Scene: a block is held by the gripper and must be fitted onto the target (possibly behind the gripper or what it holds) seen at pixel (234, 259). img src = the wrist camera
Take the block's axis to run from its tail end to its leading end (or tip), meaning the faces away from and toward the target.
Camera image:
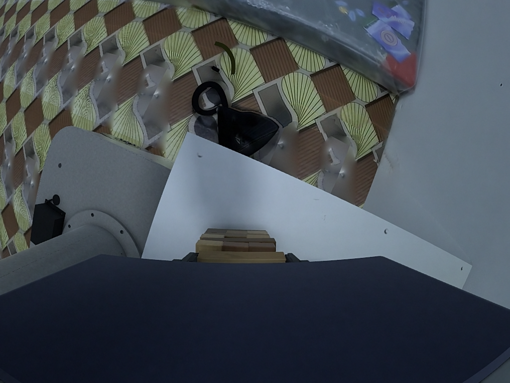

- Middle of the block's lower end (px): [240, 263]
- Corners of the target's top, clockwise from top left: [221, 245], [249, 246], [248, 272], [221, 271]
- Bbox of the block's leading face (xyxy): [198, 250, 283, 275]
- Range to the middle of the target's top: 19.7 cm
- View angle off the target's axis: 20°
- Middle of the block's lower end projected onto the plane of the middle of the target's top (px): [241, 260]
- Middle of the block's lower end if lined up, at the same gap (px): [234, 262]
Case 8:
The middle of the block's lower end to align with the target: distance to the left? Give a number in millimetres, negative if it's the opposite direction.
5.1
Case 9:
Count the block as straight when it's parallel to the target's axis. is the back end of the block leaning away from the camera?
yes
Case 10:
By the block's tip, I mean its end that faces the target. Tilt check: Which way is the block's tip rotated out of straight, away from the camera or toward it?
The tip is rotated 8° toward the camera.
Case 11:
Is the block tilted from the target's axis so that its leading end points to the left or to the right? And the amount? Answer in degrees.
1° left
